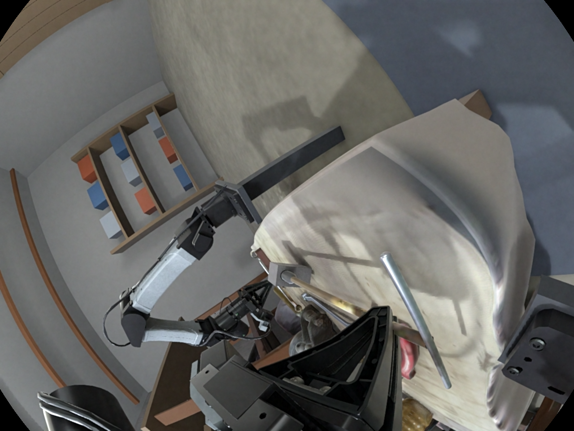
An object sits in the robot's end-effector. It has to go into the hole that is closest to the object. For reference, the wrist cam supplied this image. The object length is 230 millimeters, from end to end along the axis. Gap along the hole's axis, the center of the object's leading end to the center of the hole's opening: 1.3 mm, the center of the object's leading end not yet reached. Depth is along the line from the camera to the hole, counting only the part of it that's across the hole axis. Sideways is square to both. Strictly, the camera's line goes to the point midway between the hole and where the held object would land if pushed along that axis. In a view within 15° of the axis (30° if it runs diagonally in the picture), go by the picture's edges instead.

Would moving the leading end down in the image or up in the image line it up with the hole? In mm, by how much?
0 mm
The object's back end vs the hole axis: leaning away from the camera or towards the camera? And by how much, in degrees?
away, 1°
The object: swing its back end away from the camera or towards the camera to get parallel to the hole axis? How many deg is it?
towards, 1°
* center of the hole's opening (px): (285, 275)
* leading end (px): (286, 275)
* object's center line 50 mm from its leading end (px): (299, 282)
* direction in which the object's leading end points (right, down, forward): [-0.31, 0.08, 0.95]
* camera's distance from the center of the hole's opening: 31.4 cm
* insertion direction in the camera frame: [-0.30, 0.09, 0.95]
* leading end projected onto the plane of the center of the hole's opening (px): (285, 275)
